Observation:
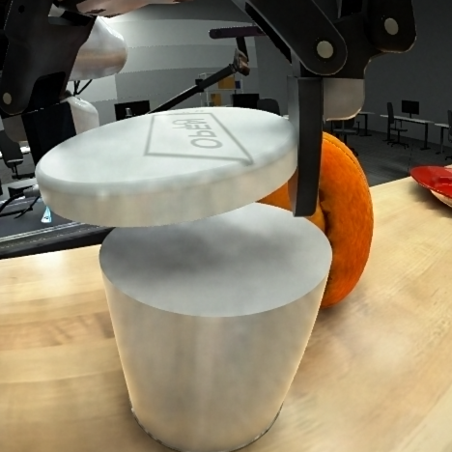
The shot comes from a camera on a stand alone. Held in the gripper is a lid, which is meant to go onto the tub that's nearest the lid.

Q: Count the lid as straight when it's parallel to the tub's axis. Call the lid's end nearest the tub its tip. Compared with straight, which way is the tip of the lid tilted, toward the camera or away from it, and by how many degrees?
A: Away from the camera, 8°
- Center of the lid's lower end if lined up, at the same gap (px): (214, 160)

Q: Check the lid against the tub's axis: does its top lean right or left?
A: Left

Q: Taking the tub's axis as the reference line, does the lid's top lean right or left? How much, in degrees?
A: 4° left
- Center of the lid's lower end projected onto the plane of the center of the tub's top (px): (171, 230)
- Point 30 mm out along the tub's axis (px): (213, 142)
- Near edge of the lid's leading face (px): (156, 227)
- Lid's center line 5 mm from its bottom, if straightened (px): (165, 142)
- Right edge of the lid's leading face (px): (289, 145)
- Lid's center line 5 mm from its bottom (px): (164, 143)
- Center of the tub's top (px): (215, 237)
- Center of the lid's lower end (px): (166, 158)

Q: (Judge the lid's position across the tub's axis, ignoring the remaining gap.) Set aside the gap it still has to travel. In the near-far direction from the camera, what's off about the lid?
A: It's too far from the camera.
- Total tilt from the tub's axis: 9°
